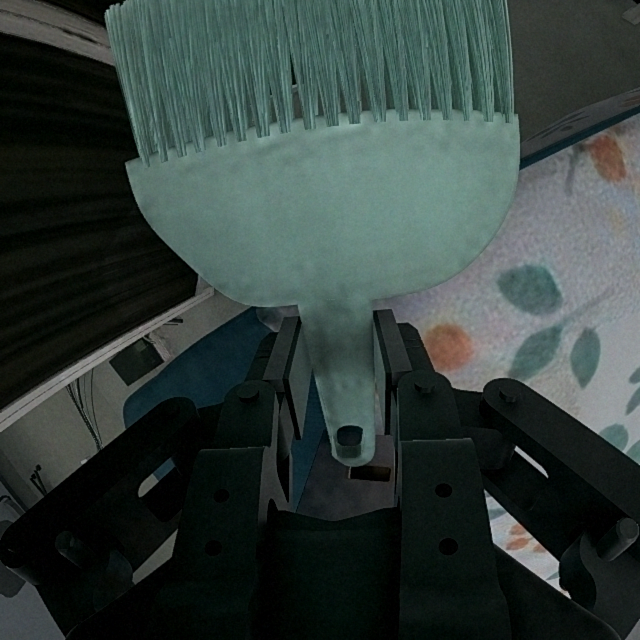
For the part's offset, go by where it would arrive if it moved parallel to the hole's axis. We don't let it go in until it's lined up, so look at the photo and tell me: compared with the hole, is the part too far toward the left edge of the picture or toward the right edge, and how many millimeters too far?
Toward the left edge, 7.1 mm
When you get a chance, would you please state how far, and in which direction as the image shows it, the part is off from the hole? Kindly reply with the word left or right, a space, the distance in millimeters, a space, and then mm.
left 7.1 mm
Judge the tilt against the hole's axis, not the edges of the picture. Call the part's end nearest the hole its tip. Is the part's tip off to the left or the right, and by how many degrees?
The right, 5°
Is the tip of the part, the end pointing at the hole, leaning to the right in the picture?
Yes
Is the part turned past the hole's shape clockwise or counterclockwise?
counterclockwise
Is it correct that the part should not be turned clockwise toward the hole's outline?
No
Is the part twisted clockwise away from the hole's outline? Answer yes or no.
No
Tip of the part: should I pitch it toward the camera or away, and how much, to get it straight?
Toward, 9°
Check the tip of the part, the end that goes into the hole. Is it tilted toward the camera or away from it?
Away from it
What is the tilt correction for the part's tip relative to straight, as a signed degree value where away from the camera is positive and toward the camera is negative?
-9°
